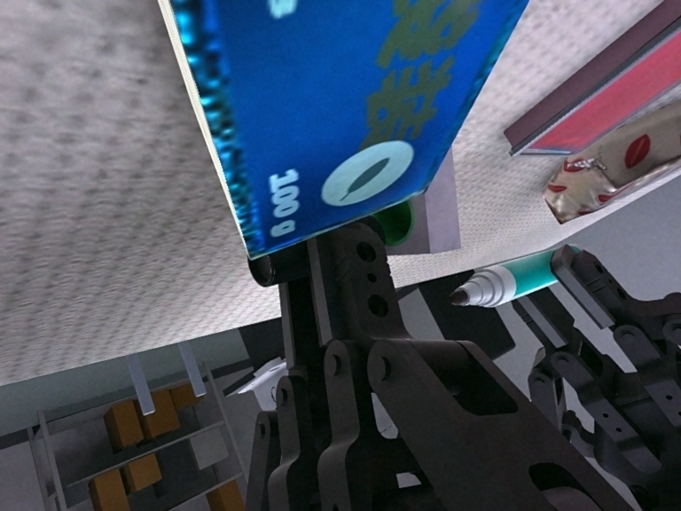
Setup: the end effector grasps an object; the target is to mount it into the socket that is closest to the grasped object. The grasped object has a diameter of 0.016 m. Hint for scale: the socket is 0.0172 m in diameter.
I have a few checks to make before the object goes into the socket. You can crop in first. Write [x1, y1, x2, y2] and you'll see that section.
[260, 150, 490, 380]
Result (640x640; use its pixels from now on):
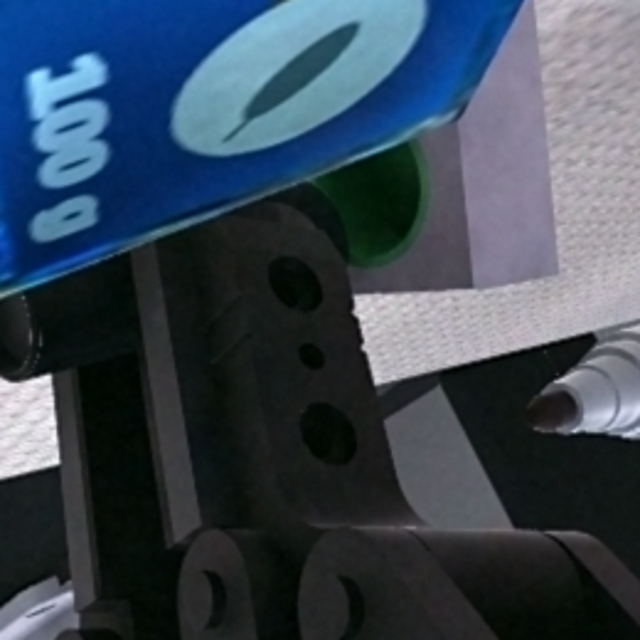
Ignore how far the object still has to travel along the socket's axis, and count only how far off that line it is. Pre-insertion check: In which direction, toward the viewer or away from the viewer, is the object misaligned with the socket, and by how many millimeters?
Away from the viewer, 7 mm
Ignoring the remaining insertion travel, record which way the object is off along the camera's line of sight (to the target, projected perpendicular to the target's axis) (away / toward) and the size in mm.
Away, 7 mm
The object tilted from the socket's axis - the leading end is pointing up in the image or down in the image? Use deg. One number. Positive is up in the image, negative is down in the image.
5
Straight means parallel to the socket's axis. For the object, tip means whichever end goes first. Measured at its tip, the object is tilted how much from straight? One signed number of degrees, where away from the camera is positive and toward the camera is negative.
-5°
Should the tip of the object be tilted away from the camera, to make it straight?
Yes
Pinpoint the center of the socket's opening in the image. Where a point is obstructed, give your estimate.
(363, 186)
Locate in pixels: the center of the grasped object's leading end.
(303, 242)
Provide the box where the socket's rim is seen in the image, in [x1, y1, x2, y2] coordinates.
[309, 115, 420, 257]
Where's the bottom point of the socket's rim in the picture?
(370, 257)
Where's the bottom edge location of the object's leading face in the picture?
(314, 305)
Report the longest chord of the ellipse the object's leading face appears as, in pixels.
129
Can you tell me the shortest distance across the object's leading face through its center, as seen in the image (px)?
88
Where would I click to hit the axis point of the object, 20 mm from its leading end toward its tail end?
(179, 272)
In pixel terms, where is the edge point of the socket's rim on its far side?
(310, 193)
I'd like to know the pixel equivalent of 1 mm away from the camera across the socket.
6.4
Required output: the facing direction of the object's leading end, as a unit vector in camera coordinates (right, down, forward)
[0.75, -0.20, 0.63]
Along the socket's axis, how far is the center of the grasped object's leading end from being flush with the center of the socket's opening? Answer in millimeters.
4 mm
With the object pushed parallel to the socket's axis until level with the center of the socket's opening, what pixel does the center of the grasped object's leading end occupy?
(323, 239)
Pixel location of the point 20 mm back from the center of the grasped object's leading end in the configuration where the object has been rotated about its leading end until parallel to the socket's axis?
(186, 257)
